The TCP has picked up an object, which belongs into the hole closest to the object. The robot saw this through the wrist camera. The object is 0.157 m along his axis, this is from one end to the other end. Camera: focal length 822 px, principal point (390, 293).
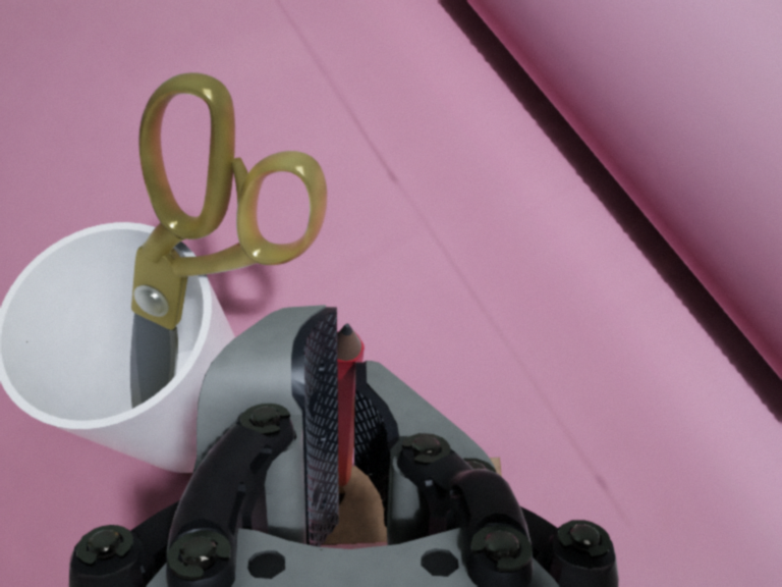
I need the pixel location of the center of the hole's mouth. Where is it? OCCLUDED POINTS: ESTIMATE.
(329, 493)
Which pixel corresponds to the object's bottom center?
(340, 476)
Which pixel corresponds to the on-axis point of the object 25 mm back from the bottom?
(340, 461)
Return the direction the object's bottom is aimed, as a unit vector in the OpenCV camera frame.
[-0.07, 0.42, 0.91]
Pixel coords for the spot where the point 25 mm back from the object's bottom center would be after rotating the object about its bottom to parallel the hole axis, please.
(329, 461)
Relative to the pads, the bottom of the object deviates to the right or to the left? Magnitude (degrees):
1° left
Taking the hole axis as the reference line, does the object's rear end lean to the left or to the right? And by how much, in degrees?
10° right
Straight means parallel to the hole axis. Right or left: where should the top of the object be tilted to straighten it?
left
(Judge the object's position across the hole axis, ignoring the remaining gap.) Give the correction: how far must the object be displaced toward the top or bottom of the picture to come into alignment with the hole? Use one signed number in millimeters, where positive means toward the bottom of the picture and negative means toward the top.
+6 mm
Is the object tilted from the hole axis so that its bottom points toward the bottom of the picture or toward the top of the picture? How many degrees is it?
1° up
